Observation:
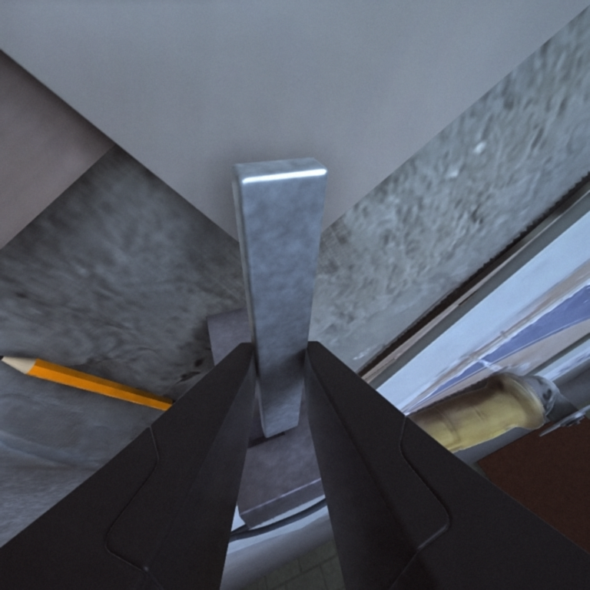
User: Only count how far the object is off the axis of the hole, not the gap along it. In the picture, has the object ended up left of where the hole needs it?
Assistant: No

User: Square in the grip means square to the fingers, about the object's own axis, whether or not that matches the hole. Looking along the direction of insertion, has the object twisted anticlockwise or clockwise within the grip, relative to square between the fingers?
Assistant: anticlockwise
